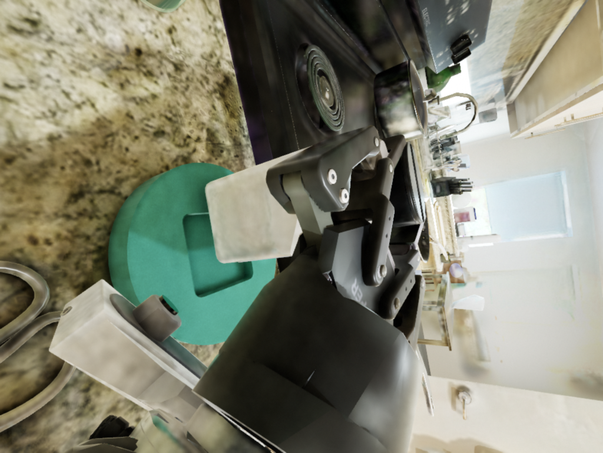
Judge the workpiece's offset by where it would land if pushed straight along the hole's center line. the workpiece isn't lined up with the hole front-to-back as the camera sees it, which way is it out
back, away from the camera
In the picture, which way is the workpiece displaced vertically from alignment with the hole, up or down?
Up
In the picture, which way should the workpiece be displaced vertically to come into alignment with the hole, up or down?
Down
